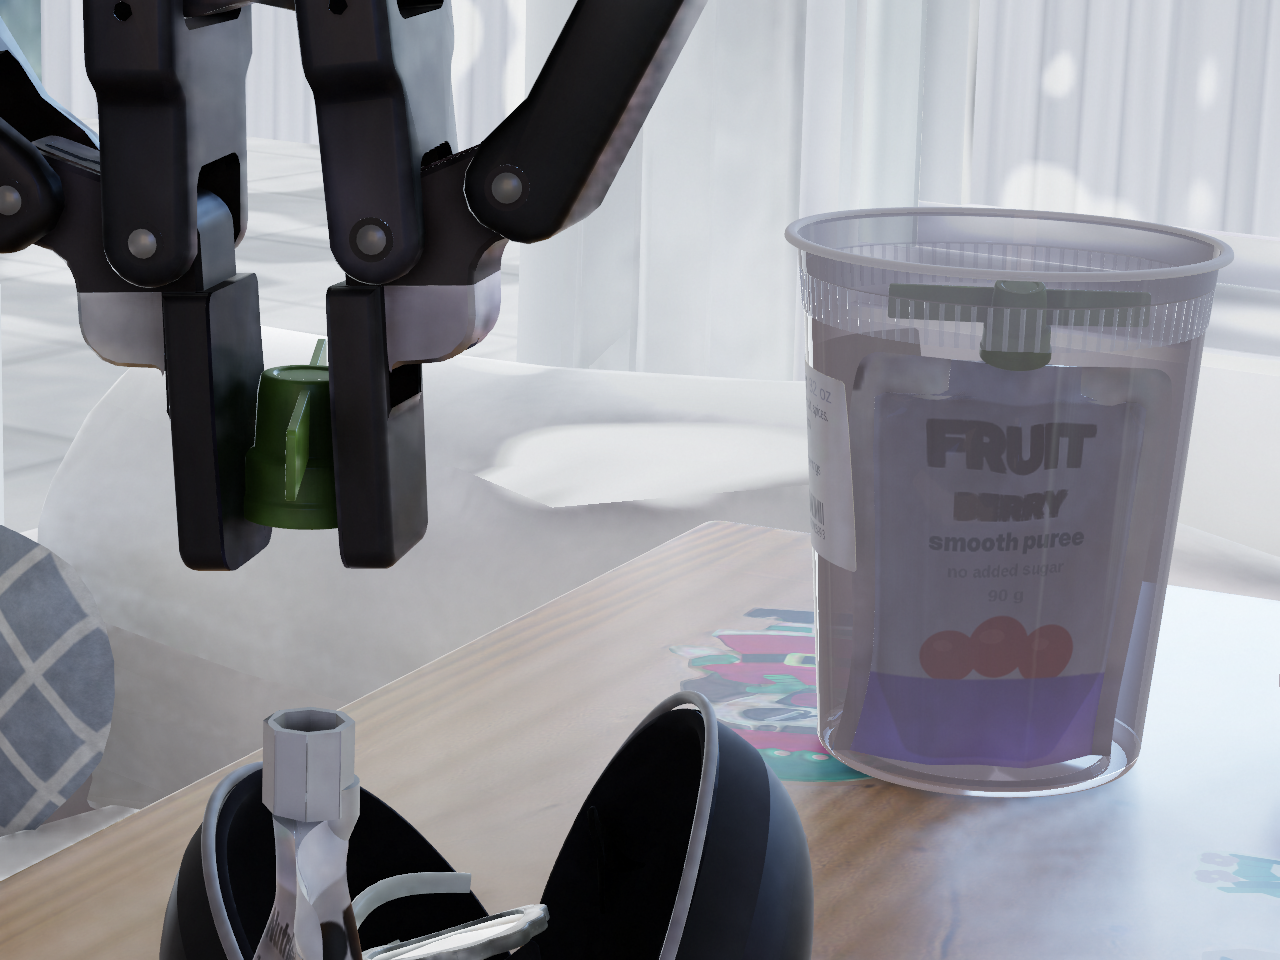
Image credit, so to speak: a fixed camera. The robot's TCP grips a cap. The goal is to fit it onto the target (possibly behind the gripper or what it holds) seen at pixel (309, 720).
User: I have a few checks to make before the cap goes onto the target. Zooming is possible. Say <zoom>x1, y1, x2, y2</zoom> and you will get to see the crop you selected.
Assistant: <zoom>70, 280, 620, 830</zoom>
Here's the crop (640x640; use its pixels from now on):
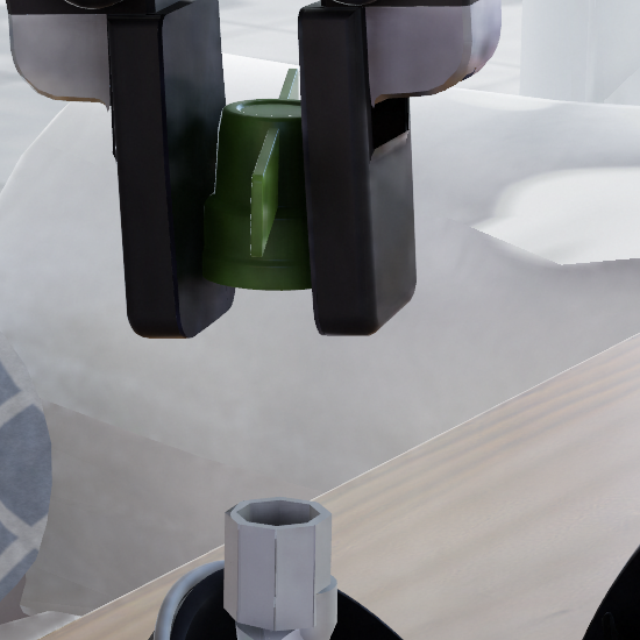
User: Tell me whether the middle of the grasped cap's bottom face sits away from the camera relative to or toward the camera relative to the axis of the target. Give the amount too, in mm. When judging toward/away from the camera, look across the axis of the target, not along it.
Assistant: Away, 2.9 mm
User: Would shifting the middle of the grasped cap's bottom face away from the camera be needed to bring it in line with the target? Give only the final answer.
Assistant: No
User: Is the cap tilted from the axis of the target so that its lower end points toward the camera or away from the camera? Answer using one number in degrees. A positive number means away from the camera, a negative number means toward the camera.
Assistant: 0.7
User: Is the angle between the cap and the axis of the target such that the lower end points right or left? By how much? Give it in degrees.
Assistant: Left, 0.5°
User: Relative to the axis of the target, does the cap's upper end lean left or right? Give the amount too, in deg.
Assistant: Right, 0.5°
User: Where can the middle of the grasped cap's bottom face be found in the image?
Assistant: (275,274)
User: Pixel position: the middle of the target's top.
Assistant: (278,512)
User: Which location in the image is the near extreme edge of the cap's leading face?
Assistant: (275,294)
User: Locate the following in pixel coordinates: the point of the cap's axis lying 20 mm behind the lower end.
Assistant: (278,107)
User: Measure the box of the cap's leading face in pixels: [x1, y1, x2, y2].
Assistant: [197, 255, 353, 294]
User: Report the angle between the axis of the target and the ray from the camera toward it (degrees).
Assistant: 72.2°
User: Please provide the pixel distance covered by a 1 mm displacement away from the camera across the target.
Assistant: 2.6
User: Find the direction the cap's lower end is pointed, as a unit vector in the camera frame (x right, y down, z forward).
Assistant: [-0.05, 0.97, 0.24]
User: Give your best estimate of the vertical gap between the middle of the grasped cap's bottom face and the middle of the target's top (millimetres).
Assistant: 28.3 mm
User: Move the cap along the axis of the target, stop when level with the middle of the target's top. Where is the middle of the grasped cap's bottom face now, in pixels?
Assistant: (272,505)
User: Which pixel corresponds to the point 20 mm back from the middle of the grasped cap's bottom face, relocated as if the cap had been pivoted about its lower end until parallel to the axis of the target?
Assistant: (277,107)
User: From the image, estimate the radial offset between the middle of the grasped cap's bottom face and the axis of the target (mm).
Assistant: 3.0 mm
